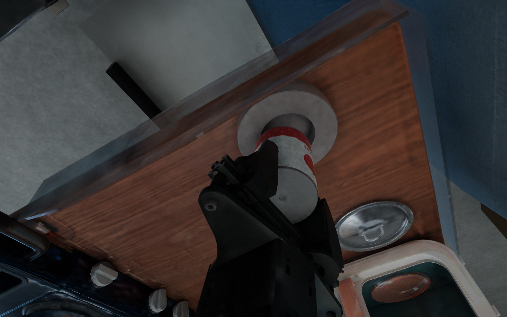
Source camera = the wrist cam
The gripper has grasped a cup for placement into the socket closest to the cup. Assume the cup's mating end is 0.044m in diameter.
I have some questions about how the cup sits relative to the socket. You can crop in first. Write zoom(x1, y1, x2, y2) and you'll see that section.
zoom(200, 60, 350, 210)
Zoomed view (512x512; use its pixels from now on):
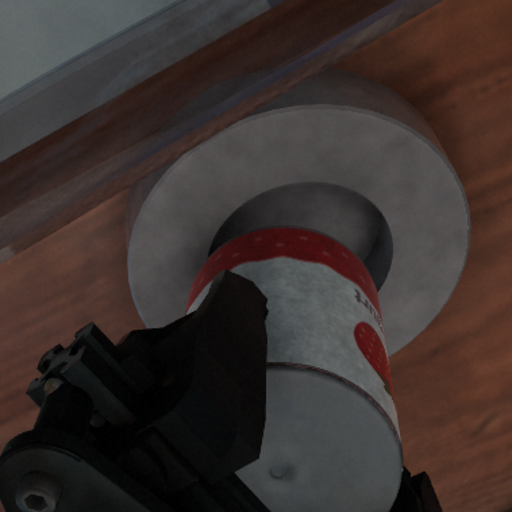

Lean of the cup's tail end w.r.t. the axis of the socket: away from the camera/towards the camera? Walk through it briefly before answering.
Leading end at (282, 310)
50 mm back along its center line: (278, 439)
If it were straight, that would be at (322, 470)
The difference has a component of 35.5 px towards the camera
At about 3.58 px/mm, that's 35.5 / 3.58 = 9.9 mm
Its tail end leans asin(9.9 / 50) = 11° that way, so its leading end points away from the camera
=> towards

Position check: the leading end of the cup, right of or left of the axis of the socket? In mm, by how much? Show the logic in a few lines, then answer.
Leading end at (282, 310), socket at (299, 263)
Gap along the axis ≈ 15.0 mm
Pushed straight in, it lands at (273, 272)
Its miss has a component of 28.0 px left
Scale that way ≈ 4.17 px/mm
Offset = 28.0 / 4.17 = 6.7 mm
=> left, 6.7 mm

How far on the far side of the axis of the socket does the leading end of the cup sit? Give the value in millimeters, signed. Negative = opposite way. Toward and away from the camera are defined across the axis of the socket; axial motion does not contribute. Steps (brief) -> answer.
Leading end at (282, 310), socket at (299, 263)
Gap along the axis ≈ 15.0 mm
Pushed straight in, it lands at (273, 272)
Its miss has a component of 1.5 px away from the camera
Scale that way ≈ 3.3 px/mm
Offset = 1.5 / 3.3 = 0.5 mm
=> 0.5

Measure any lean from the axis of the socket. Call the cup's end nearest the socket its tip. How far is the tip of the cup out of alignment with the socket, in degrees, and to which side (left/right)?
7 degrees, right

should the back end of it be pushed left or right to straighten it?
right
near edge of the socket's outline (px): (280, 186)
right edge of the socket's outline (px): (392, 238)
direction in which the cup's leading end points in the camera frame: [0.10, -0.51, 0.86]
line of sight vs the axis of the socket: 37°
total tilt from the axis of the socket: 14°
